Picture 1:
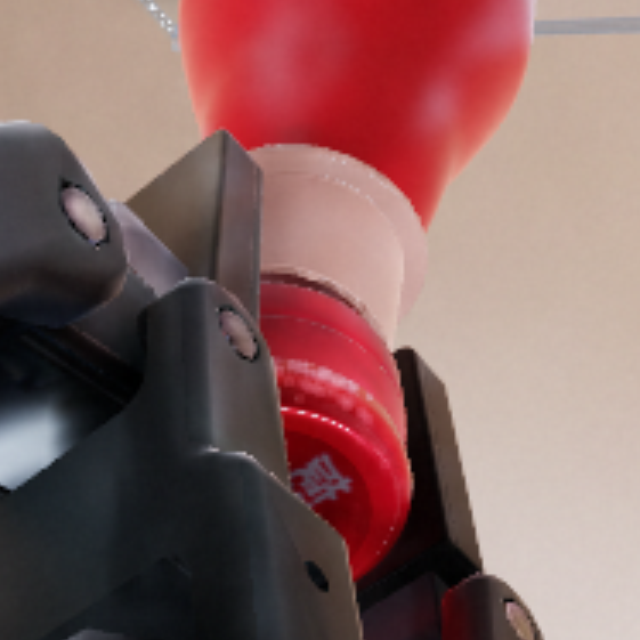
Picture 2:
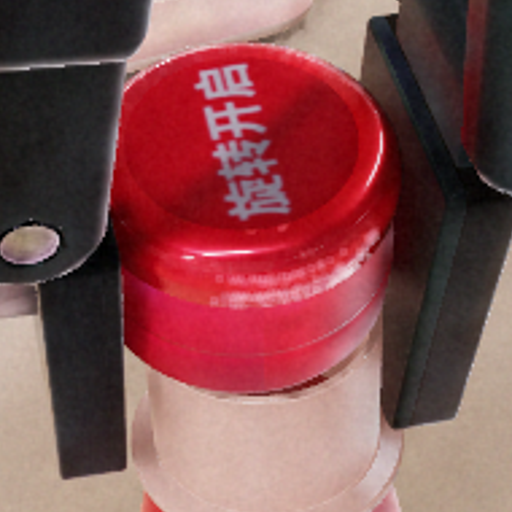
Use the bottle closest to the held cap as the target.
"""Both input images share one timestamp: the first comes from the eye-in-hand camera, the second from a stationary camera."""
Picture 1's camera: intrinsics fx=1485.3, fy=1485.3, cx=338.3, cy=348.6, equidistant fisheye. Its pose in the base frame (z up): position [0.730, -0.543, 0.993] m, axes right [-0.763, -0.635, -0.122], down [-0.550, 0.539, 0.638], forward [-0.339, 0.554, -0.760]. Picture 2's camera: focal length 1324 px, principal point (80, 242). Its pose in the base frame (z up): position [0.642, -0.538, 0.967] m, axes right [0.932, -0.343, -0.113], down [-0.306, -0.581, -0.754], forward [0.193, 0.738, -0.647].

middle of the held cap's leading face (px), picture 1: (265, 395)
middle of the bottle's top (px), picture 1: (277, 355)
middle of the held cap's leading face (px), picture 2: (238, 273)
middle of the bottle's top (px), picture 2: (259, 312)
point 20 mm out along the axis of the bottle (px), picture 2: (253, 149)
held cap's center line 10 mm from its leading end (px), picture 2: (239, 207)
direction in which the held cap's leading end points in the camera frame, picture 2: [0.09, 0.62, 0.78]
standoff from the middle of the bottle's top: 3.7 mm
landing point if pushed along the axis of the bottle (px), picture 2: (240, 300)
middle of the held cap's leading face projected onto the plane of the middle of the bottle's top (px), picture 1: (271, 372)
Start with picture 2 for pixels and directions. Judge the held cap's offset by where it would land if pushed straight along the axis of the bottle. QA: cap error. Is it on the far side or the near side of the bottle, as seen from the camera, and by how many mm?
Far side, 1.8 mm
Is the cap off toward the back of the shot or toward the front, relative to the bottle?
Toward the back
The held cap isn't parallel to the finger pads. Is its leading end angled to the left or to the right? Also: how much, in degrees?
right, 1°
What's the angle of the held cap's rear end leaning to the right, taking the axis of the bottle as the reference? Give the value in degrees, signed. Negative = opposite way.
2
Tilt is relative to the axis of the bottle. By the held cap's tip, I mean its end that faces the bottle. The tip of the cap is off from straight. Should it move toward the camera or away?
toward
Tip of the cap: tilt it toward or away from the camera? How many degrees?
Toward, 11°
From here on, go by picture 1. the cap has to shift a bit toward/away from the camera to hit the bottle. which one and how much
toward, 2.6 mm
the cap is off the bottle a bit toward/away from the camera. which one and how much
away, 2.6 mm
